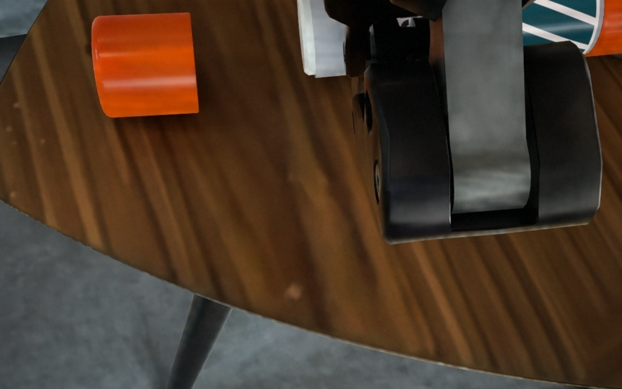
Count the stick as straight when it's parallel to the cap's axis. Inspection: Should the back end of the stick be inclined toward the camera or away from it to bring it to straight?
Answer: The back end should be inclined 8° away from the camera.
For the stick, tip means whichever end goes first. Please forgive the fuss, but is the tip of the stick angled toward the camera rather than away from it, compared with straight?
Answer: No
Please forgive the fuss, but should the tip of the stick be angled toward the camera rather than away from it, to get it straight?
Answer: Yes
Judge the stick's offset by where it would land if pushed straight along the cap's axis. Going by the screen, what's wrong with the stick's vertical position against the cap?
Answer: It's high
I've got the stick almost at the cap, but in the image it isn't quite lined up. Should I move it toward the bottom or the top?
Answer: bottom
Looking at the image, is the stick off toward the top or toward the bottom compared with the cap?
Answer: It's off toward the top of the image.
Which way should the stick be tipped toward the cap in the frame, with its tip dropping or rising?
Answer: rising
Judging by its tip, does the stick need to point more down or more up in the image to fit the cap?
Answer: up
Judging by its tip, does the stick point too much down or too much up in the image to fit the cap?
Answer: down
